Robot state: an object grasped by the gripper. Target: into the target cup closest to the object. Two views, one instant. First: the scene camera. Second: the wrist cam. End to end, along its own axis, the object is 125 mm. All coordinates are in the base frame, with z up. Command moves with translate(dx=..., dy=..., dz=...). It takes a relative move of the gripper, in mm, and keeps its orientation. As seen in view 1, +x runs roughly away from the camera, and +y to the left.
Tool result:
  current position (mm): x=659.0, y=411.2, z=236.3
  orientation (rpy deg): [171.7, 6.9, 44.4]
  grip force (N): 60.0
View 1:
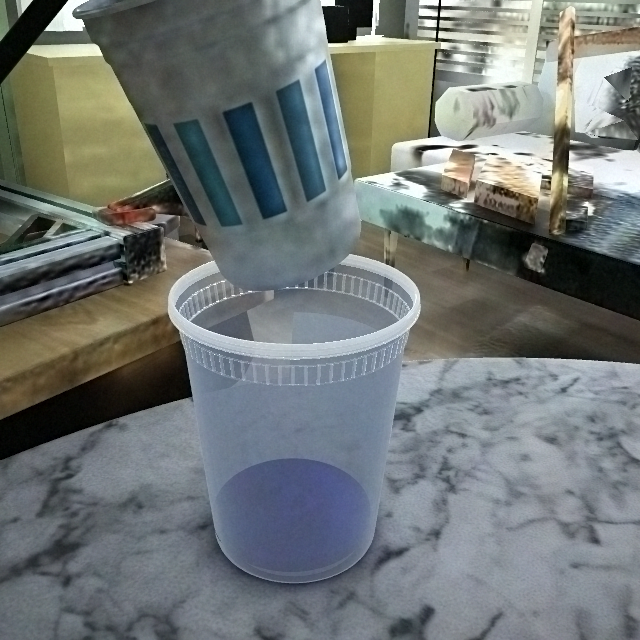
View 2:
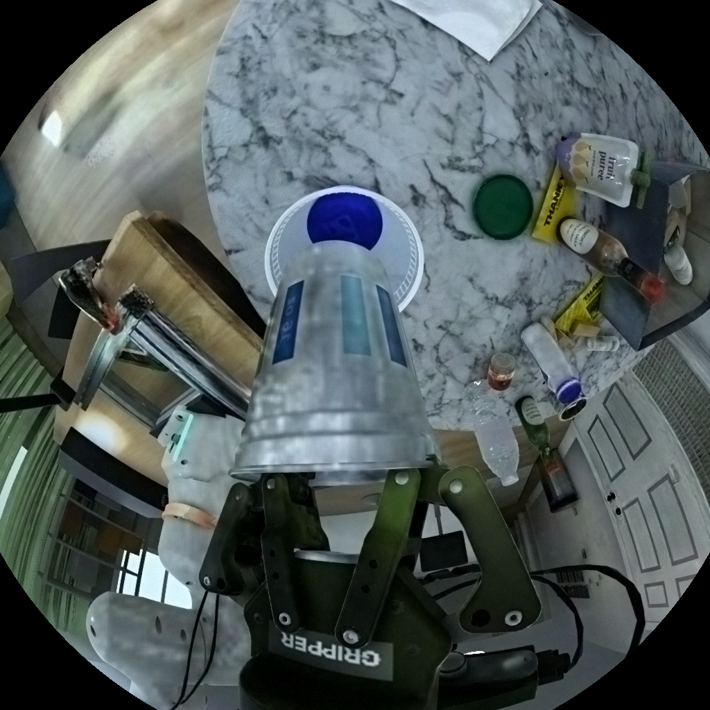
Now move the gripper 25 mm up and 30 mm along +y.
translate(dx=0.0, dy=30.0, dz=25.0)

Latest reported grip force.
60.0 N
